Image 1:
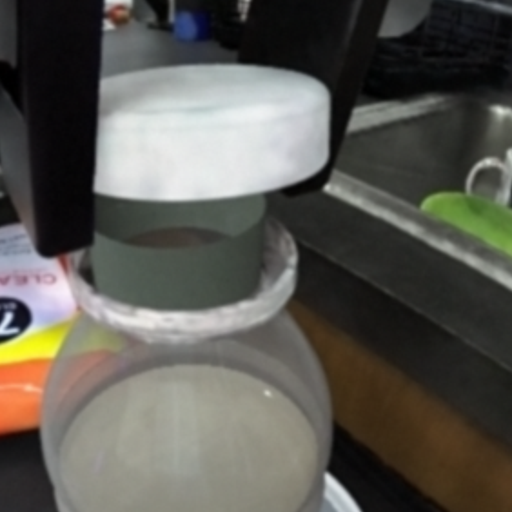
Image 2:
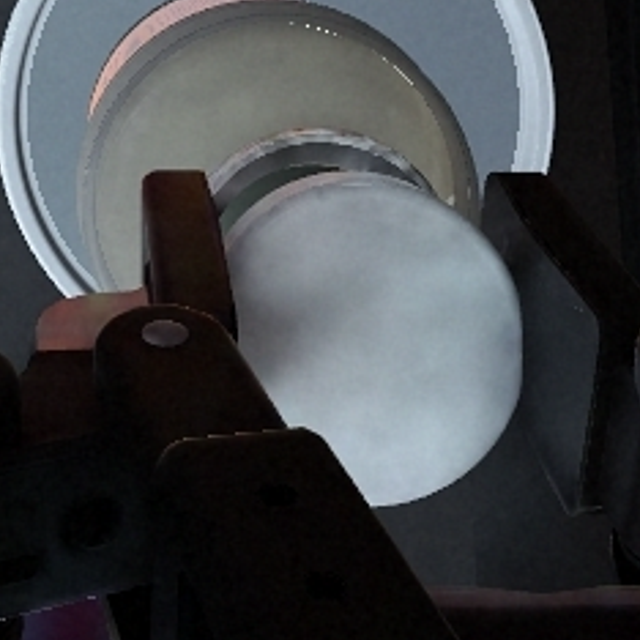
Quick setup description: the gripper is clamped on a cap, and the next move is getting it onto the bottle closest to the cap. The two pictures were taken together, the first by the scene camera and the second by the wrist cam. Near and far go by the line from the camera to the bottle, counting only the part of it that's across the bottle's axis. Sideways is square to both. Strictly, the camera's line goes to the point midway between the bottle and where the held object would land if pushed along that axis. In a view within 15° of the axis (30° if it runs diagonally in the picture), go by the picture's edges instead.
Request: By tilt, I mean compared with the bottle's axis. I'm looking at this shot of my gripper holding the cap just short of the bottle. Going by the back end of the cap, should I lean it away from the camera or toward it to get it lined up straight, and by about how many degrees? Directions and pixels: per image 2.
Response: Away from the camera, 4°
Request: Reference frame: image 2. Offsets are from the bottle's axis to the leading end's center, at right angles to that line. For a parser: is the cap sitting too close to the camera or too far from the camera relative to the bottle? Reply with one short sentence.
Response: It is too far from the camera.
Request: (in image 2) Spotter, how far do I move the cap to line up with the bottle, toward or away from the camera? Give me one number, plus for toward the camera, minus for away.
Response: +3 mm
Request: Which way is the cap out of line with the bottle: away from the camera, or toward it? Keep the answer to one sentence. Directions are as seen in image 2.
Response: It is out of line away from the camera.
